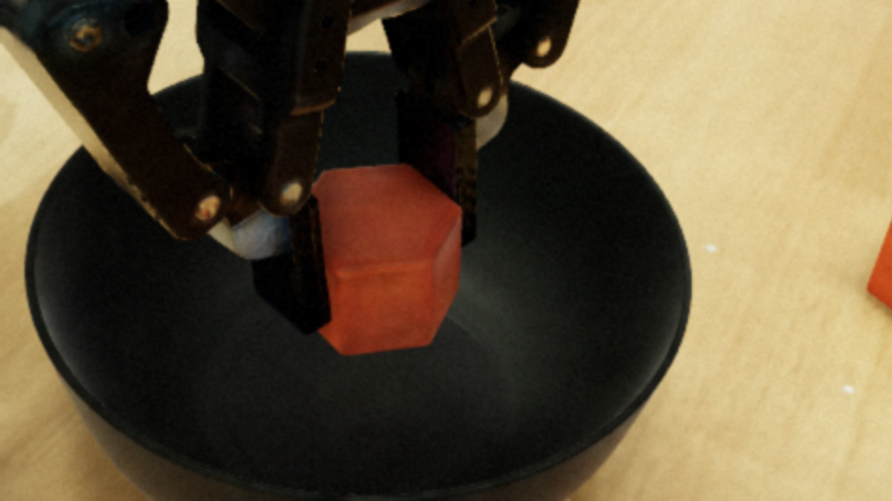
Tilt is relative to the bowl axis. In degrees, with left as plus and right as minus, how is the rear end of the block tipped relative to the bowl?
+3.4°
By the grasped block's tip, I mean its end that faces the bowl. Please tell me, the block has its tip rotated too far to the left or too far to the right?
Too far to the right.
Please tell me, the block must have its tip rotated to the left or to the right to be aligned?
To the left.
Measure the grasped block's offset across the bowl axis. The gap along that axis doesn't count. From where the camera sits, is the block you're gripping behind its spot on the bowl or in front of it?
In front
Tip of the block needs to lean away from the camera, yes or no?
No
